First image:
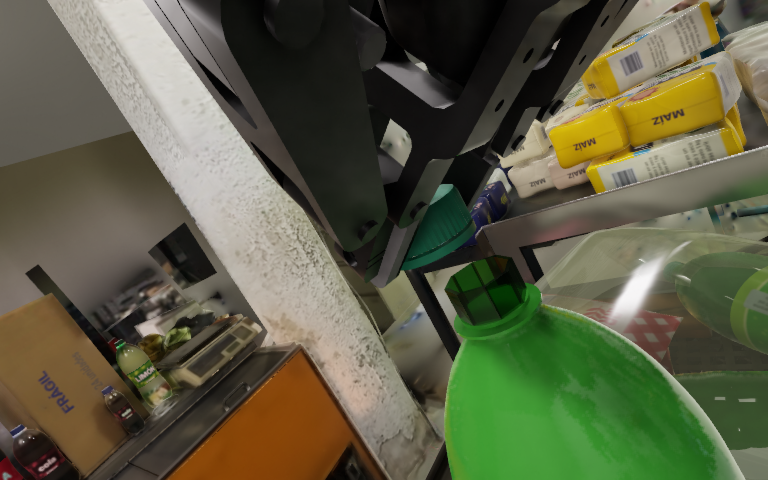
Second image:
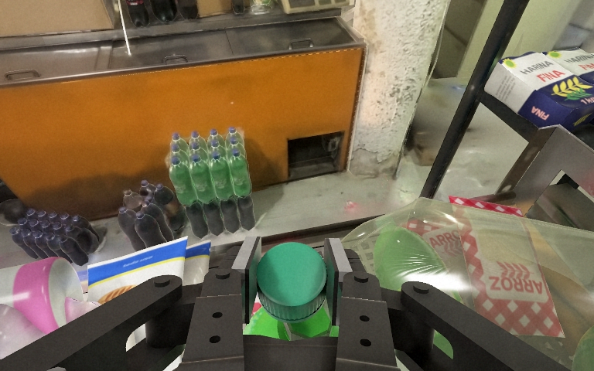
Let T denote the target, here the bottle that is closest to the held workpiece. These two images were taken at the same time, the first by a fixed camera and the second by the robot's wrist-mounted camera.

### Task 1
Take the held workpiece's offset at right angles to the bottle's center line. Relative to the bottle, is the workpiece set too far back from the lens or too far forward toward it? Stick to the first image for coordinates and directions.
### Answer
Too far forward toward the lens, 2.8 mm.
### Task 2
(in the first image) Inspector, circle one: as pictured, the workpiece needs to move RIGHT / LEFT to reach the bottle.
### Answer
Right
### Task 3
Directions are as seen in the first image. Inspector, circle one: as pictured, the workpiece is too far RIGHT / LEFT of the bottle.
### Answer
Left
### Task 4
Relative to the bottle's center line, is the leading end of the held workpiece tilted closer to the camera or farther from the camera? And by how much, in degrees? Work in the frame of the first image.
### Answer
1° farther
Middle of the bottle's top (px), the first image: [477, 273]
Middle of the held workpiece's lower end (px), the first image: [433, 245]
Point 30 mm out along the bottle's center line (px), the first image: [439, 199]
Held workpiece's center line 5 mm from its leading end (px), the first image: [427, 232]
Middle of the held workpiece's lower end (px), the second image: [292, 288]
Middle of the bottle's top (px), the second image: [309, 312]
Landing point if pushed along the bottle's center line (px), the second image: [292, 304]
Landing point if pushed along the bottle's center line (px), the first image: [456, 287]
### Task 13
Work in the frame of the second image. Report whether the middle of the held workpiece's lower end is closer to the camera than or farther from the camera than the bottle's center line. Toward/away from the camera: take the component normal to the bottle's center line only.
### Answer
Farther
